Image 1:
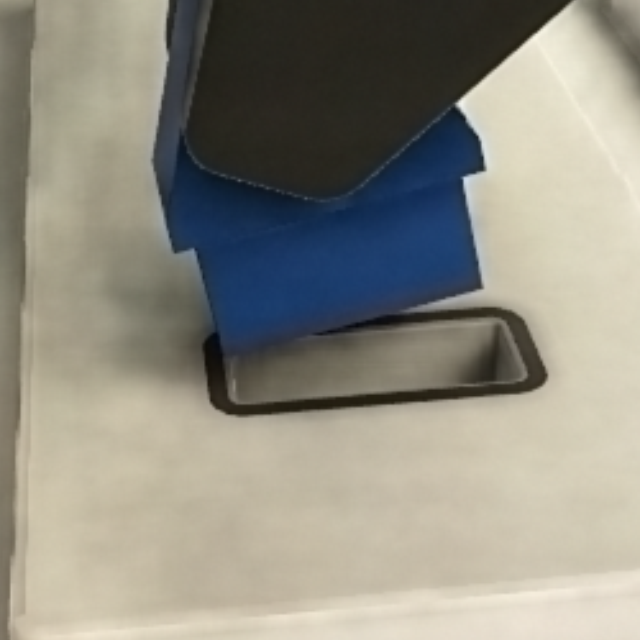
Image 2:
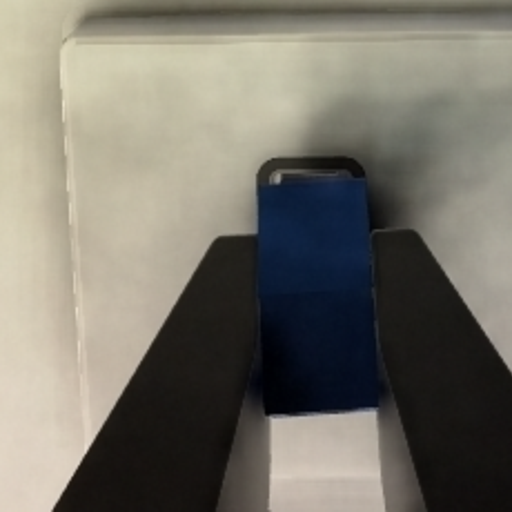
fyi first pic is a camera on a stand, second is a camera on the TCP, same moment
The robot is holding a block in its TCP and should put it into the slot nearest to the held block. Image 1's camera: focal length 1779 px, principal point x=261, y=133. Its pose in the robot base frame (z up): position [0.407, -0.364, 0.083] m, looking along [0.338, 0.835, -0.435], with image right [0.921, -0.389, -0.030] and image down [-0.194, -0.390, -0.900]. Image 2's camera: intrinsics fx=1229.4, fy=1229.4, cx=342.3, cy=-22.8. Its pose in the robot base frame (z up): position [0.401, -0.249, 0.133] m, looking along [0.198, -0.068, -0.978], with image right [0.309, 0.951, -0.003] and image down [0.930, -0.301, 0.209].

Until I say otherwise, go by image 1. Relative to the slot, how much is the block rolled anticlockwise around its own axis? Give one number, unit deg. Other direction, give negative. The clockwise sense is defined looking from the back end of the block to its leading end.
3
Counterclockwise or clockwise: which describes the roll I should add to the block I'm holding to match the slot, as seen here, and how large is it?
Clockwise, 3°.
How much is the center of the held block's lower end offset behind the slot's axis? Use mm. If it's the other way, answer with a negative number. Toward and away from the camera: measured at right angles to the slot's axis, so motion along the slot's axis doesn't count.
0.6
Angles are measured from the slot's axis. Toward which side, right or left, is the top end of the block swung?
left
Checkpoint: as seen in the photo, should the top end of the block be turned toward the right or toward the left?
right
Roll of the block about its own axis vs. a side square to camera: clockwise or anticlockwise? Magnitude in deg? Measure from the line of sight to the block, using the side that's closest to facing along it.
4° anticlockwise
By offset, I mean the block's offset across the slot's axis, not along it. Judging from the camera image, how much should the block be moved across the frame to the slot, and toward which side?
1.8 mm toward the right
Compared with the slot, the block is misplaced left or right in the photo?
Left
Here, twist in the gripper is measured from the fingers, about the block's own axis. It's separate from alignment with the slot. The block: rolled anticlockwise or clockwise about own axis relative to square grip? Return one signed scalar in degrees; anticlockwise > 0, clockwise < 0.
1
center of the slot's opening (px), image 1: x=371, y=358
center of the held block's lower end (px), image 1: x=345, y=299
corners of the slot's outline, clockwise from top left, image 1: x=227, y=340, x=498, y=319, x=522, y=377, x=236, y=401
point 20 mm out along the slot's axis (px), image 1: x=371, y=97
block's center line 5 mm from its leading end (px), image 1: x=330, y=237
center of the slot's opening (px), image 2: x=313, y=263
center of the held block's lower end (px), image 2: x=320, y=266
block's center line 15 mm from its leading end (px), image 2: x=319, y=311
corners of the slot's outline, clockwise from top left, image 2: x=273, y=174, x=348, y=173, x=350, y=349, x=278, y=349
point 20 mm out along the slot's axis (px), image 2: x=306, y=363
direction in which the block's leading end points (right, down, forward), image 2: [-0.01, -0.03, 1.00]
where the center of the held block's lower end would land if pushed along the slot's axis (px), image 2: x=321, y=247
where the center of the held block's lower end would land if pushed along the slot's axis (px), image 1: x=345, y=354
